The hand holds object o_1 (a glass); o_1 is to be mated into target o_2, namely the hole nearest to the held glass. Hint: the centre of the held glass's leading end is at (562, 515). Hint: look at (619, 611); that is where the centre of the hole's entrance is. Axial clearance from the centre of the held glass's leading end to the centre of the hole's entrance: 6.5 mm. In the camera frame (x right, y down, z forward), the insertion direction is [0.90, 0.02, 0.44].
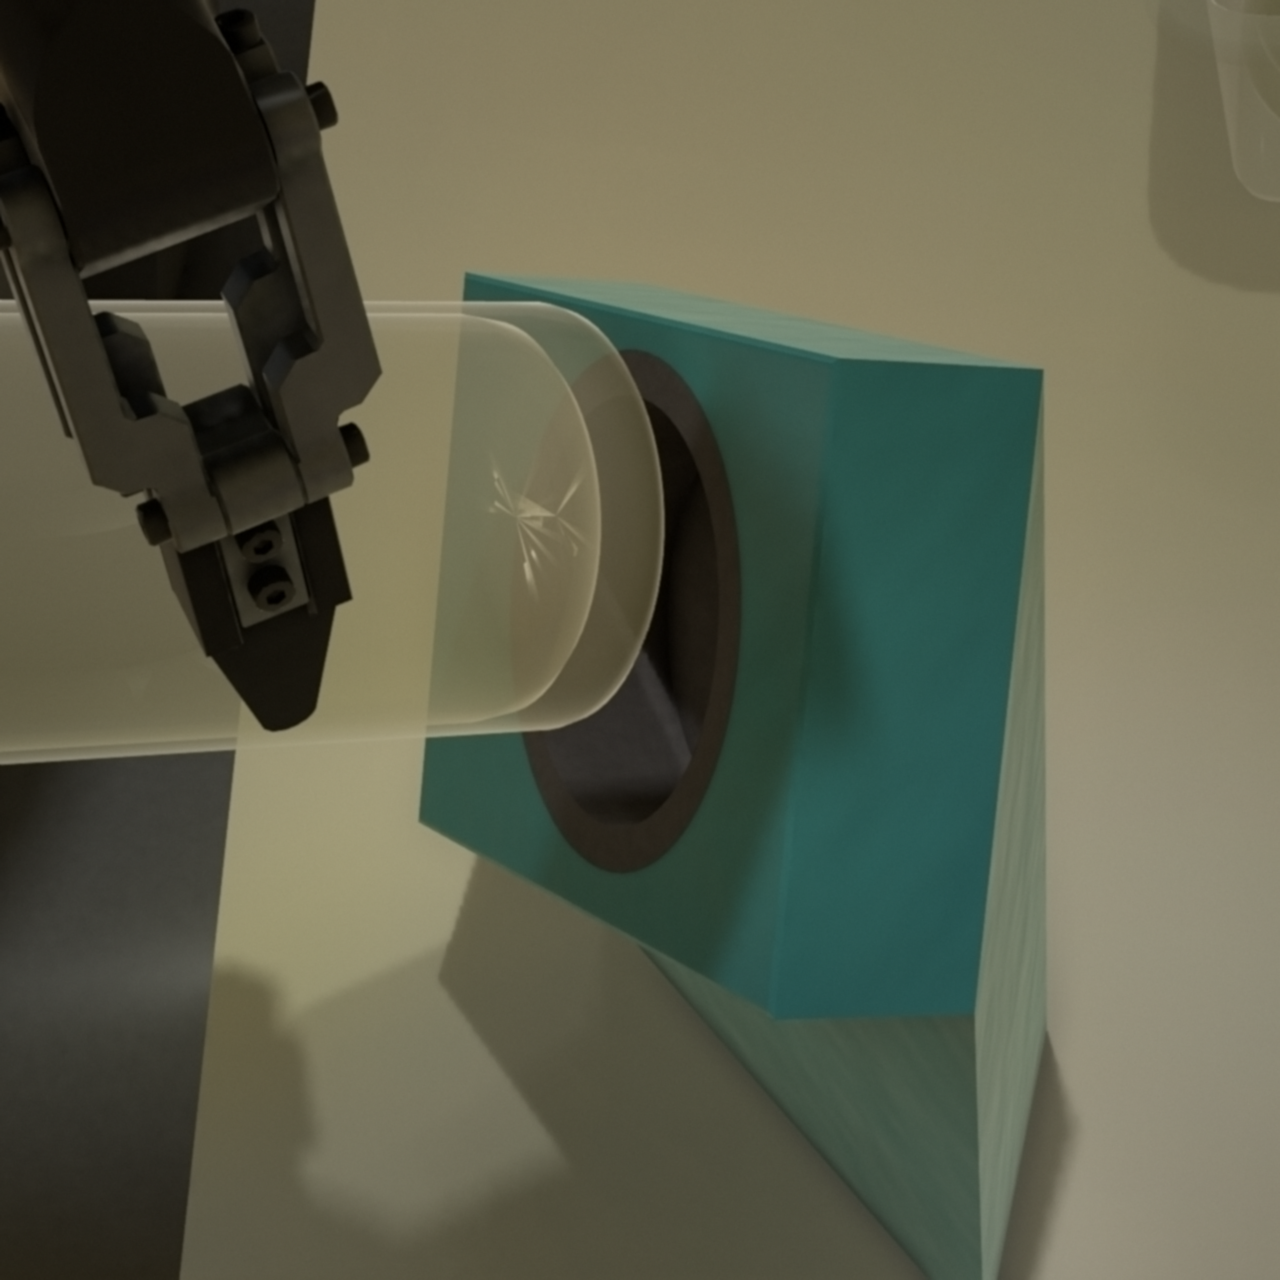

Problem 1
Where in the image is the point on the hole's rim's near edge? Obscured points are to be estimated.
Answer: (718, 616)

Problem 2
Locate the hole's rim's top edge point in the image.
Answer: (625, 395)

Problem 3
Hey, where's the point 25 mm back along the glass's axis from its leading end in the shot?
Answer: (412, 519)

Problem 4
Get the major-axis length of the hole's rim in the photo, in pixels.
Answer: 431

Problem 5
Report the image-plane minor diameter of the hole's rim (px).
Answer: 189

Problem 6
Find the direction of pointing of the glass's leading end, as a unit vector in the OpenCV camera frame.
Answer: [0.85, -0.04, 0.53]

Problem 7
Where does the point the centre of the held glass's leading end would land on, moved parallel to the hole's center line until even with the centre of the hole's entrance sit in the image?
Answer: (602, 516)

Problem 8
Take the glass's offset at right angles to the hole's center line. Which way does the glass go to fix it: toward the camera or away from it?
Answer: Toward the camera, 6.3 mm.

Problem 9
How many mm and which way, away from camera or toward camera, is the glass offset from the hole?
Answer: 6.3 mm away from the camera.

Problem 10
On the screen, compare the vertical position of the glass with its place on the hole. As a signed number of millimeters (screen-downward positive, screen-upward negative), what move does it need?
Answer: +13.8 mm

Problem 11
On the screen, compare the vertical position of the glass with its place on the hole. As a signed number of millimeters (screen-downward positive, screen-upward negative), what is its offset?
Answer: -13.8 mm

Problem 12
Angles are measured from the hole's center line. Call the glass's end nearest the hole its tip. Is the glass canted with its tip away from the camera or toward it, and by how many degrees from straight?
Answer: Tip away from the camera, 6°
